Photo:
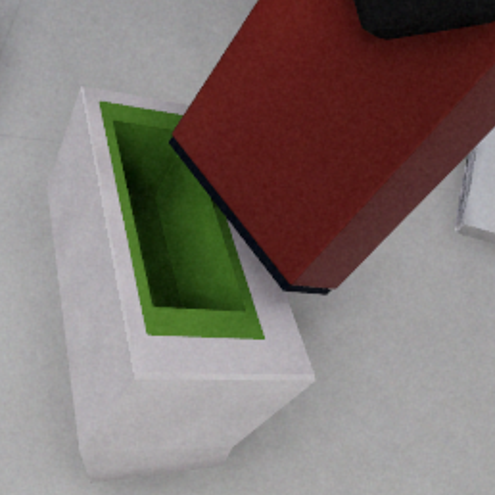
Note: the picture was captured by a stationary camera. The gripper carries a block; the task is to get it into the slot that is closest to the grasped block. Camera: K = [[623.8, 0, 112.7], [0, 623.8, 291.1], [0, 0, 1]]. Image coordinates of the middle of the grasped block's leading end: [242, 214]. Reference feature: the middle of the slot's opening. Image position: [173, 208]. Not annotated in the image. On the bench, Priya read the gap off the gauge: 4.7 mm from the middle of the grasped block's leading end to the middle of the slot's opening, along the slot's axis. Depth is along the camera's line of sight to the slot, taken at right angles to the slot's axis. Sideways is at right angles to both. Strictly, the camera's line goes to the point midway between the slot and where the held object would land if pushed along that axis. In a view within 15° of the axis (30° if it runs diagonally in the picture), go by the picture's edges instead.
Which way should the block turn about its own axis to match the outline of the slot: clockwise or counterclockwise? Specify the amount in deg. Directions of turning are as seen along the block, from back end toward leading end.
12° clockwise

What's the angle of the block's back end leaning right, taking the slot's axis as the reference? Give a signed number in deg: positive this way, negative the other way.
3

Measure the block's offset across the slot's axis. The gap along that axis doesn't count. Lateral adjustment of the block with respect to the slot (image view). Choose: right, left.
Left

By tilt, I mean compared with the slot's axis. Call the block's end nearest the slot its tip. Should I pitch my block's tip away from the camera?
Yes.
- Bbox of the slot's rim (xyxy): [112, 119, 246, 311]
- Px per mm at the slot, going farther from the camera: 4.5
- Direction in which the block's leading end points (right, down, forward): [-0.49, 0.69, 0.54]
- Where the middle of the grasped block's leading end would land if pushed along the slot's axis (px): [227, 234]
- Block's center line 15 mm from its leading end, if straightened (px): [299, 134]
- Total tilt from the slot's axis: 18°
